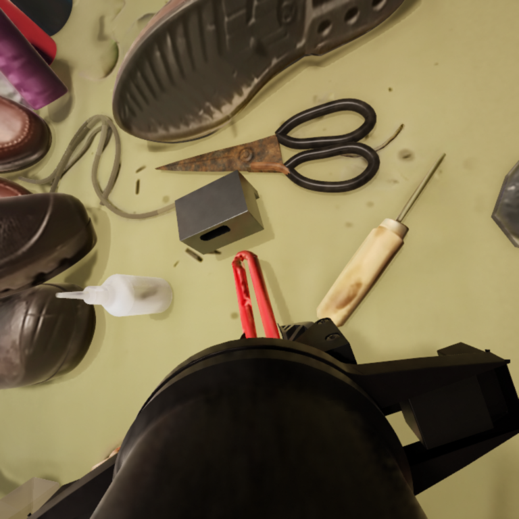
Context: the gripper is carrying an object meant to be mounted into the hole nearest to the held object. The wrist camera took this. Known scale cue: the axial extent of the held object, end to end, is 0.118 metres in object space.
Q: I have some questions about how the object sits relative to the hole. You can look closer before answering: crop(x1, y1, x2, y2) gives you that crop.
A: crop(140, 190, 310, 360)
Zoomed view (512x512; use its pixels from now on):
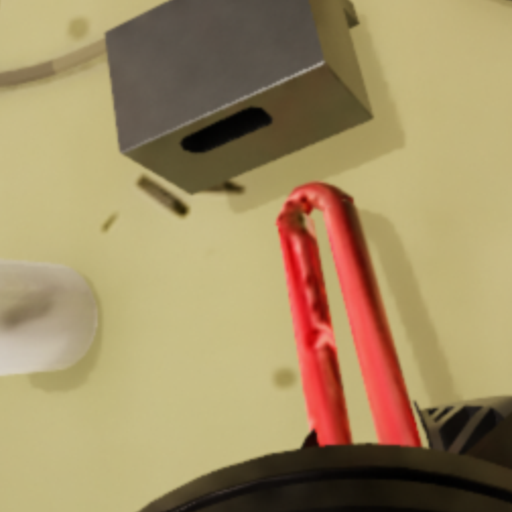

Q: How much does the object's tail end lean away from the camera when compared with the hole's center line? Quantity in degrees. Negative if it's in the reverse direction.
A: -3

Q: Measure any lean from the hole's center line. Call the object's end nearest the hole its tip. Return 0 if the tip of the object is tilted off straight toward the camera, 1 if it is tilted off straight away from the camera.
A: 1

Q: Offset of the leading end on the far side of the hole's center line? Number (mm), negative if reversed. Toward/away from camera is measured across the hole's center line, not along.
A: 14.3

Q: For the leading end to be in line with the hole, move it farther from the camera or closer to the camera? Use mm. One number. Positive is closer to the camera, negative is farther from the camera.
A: 14.3
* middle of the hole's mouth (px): x=224, y=131
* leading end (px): x=307, y=184
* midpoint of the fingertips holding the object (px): x=369, y=427
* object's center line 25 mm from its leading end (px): x=325, y=270
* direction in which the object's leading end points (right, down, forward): [-0.20, -0.87, 0.45]
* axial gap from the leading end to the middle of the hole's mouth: 11.9 mm
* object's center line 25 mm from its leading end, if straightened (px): x=327, y=271
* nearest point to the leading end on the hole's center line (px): x=232, y=172
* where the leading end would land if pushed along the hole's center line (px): x=298, y=145
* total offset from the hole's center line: 23.0 mm
